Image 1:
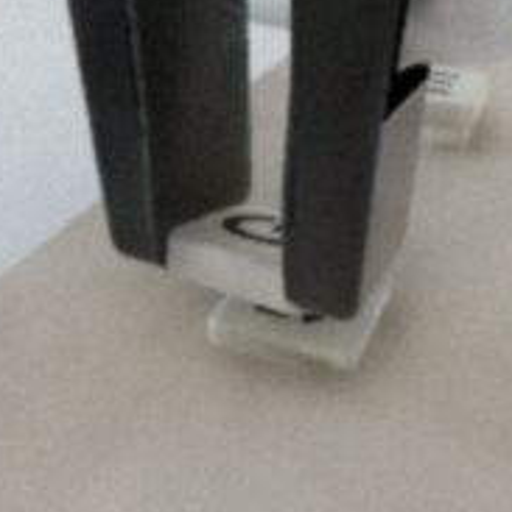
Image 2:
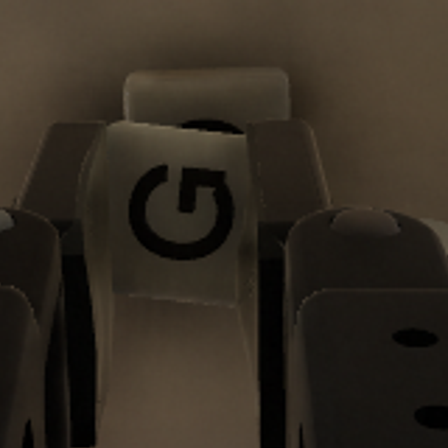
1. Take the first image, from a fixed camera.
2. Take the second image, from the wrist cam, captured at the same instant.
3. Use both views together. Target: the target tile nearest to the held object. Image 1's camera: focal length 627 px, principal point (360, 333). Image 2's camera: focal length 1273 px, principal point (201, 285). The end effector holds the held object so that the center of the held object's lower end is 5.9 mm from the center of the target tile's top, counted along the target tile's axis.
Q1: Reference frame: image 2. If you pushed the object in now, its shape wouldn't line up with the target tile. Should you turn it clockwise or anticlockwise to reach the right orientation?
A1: Turn it anticlockwise.
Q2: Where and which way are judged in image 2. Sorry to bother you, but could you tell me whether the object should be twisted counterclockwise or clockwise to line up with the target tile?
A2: Counterclockwise
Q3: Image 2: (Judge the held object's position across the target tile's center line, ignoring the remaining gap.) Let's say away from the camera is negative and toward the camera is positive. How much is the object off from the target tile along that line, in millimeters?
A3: -4.7 mm
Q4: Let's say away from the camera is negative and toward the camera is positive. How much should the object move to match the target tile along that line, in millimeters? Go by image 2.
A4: +4.7 mm
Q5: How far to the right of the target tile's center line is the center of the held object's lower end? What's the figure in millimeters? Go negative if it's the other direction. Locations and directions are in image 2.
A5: -2.6
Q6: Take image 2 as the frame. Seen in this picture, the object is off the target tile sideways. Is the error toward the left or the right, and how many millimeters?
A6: Toward the left, 2.6 mm
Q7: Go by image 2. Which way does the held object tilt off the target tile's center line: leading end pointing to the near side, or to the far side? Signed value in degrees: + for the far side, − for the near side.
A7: +19
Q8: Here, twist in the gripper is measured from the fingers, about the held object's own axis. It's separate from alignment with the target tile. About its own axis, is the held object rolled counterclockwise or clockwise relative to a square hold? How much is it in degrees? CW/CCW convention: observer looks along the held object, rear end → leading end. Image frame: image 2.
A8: Clockwise, 8°
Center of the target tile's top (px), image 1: (303, 293)
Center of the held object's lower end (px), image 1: (265, 271)
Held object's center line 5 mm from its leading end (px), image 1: (270, 231)
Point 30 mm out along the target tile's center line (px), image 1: (297, 58)
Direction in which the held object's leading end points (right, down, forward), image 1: [-0.17, 0.90, 0.41]
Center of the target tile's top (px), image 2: (208, 157)
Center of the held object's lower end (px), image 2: (182, 213)
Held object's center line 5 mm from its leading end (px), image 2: (181, 216)
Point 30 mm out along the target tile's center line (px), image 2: (204, 270)
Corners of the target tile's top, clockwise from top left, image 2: (120, 80), (290, 75), (290, 231), (130, 234)
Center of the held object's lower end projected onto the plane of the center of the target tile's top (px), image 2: (184, 193)
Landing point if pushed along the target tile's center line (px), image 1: (268, 307)
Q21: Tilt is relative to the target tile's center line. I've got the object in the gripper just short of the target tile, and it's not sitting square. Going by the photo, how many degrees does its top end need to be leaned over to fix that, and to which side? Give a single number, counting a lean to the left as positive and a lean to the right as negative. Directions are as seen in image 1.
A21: 9°
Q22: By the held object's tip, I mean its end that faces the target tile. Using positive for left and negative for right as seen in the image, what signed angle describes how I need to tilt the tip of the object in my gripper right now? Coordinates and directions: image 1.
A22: -9°
